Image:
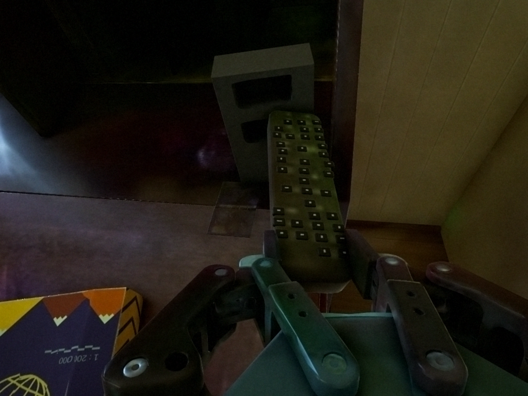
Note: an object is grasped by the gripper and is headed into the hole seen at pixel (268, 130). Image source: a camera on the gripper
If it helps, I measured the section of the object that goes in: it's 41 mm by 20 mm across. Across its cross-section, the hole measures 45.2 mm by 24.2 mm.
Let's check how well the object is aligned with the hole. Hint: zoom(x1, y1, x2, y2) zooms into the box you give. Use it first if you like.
zoom(200, 10, 480, 290)
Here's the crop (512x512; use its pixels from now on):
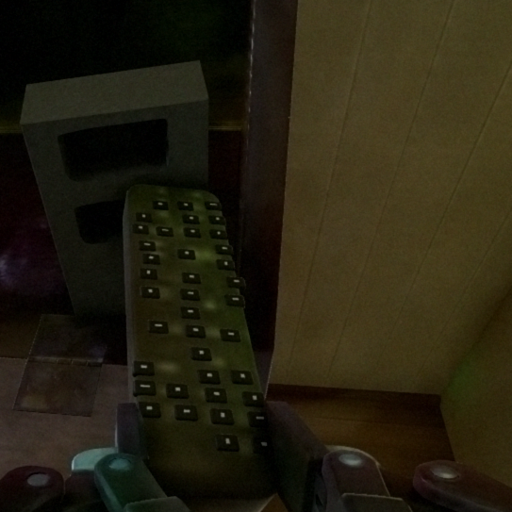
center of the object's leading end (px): [168, 202]
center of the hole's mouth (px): [125, 220]
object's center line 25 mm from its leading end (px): [173, 238]
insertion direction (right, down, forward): [-0.02, -0.79, 0.62]
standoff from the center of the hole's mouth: 2.1 mm
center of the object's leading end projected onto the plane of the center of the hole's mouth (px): [168, 199]
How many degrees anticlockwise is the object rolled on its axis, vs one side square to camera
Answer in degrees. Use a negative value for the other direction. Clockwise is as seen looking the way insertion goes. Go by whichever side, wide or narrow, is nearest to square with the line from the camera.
-18
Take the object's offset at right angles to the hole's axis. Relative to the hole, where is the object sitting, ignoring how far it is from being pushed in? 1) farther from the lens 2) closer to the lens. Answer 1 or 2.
2
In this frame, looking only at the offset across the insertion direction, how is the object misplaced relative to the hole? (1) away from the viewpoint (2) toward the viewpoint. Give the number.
2
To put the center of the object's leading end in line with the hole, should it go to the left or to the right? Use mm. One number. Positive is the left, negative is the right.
20.6
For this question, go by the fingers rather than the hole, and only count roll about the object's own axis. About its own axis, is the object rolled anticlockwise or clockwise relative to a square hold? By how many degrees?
6 deg clockwise
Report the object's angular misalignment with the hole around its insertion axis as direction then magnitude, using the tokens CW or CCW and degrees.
CW 15
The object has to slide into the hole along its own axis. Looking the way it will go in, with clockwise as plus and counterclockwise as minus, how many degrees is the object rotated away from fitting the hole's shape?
+15°
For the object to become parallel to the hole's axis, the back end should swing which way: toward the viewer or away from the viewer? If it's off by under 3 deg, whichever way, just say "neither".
neither
